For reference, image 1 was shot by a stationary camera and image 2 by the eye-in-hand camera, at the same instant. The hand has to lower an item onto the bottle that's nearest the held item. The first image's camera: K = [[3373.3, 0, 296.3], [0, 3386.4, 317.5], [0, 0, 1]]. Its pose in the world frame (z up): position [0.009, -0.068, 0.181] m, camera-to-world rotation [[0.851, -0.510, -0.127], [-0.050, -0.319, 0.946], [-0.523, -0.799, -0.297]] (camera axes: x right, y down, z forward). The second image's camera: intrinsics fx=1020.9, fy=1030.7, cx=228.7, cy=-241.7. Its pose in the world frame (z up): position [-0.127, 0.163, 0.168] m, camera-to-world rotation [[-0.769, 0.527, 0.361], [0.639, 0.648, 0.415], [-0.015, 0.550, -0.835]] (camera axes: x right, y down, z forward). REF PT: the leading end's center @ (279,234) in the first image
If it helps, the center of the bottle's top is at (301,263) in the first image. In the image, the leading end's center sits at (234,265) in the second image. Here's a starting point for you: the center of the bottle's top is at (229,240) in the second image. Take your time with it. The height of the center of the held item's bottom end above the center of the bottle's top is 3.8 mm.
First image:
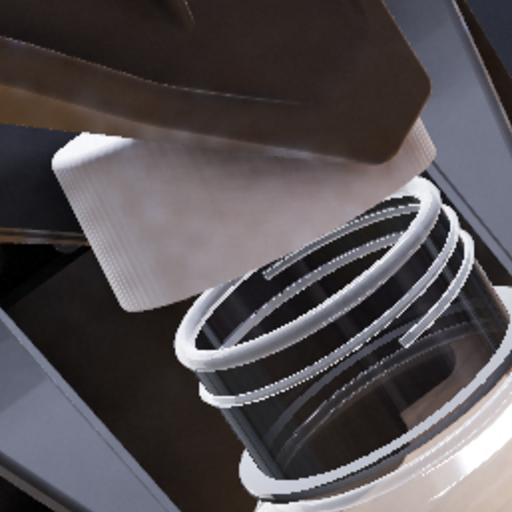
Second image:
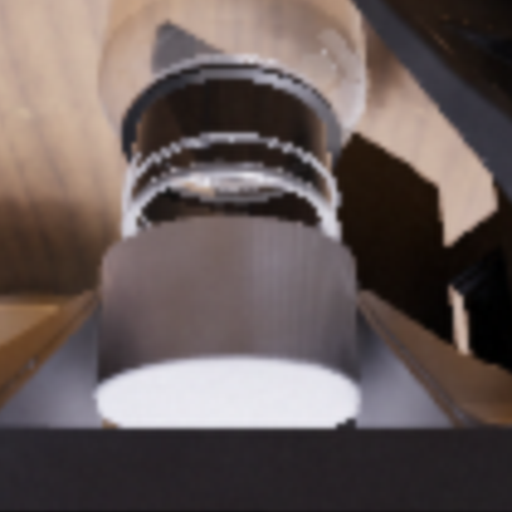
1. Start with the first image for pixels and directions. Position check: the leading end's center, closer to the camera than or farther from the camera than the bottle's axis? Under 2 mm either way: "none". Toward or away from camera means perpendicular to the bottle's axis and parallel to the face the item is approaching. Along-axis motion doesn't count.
none

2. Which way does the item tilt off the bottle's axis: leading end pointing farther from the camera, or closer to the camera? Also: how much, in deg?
closer, 7.7°

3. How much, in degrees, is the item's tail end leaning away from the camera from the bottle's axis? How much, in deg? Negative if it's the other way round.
7.7

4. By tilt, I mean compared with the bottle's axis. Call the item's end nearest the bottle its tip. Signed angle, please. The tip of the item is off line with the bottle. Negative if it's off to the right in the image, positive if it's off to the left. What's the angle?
6.4°

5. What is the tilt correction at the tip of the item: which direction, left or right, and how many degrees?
Right, 6.4°
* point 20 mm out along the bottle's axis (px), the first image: (201,109)
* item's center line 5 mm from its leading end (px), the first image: (258,192)
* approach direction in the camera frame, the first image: [0.52, 0.80, 0.30]
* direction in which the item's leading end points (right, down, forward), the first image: [0.44, 0.88, 0.17]
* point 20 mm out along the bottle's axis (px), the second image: (227,381)
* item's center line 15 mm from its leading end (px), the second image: (234,381)
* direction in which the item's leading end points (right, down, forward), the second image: [-0.01, -0.69, 0.73]
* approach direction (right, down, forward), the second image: [0.02, -0.55, 0.84]
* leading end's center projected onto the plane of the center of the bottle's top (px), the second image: (234,241)
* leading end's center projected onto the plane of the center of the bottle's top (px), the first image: (298,263)
